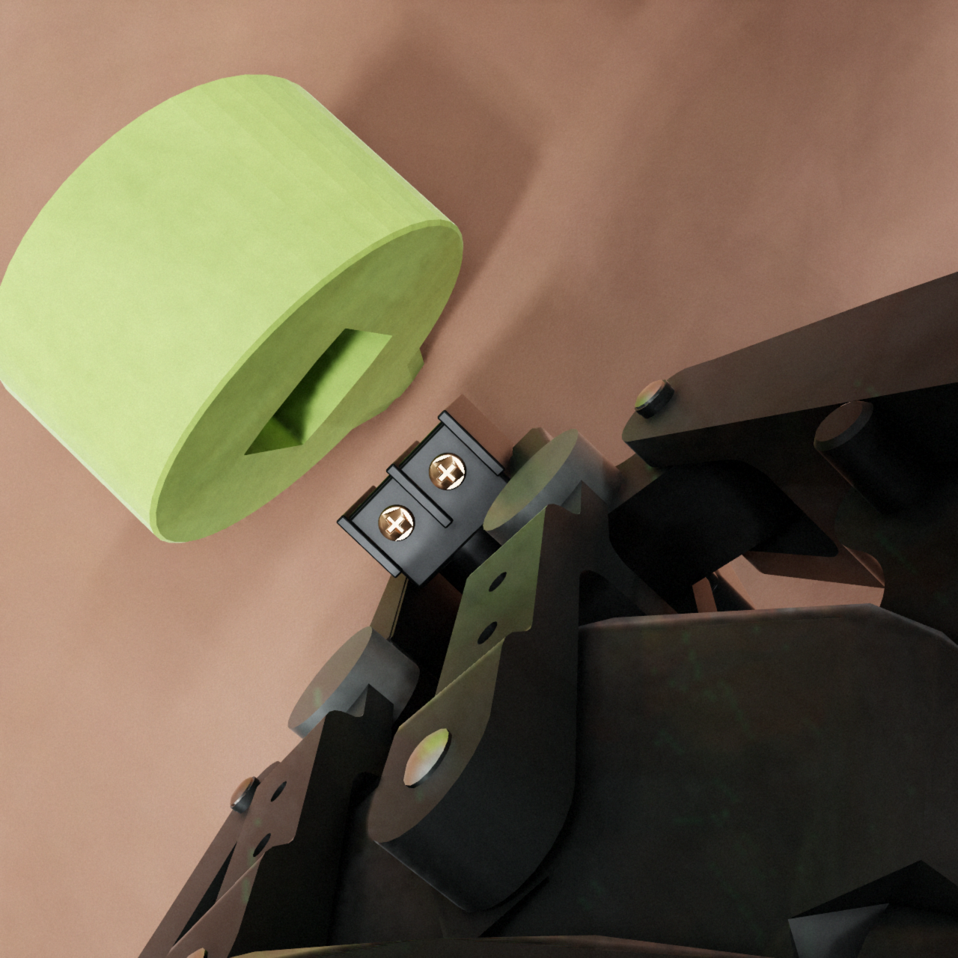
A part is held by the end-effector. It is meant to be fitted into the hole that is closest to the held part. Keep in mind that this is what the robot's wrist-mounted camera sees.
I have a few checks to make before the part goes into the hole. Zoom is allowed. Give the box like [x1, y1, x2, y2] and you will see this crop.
[200, 250, 560, 610]
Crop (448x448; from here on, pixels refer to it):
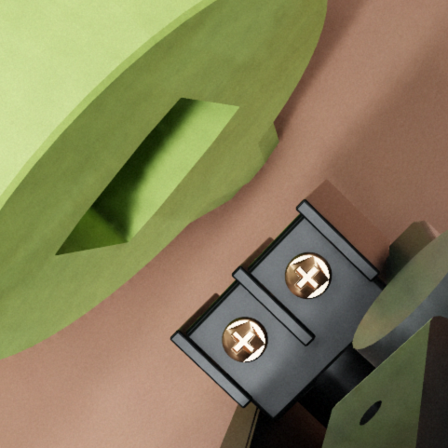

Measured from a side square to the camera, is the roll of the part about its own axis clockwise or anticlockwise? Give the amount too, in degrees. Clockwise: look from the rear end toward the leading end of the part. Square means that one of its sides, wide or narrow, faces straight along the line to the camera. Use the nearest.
15.4° anticlockwise

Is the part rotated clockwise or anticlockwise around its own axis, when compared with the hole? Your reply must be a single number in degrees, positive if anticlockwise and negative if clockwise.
-0.3

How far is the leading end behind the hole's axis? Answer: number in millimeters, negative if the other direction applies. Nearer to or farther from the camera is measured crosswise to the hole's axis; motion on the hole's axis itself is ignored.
-5.2

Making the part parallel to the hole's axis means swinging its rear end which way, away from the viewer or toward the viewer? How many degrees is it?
9.1° toward

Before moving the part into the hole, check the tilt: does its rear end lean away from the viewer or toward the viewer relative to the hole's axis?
away

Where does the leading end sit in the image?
(251, 253)

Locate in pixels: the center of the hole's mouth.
(152, 177)

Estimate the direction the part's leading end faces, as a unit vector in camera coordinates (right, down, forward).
[-0.72, -0.69, -0.08]

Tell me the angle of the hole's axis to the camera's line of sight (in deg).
73.7

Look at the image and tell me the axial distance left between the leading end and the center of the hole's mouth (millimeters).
19.5

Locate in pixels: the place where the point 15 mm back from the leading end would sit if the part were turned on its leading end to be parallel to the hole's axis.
(328, 326)

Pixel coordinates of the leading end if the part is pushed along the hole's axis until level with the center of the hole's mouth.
(152, 161)

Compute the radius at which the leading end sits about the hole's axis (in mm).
5.5
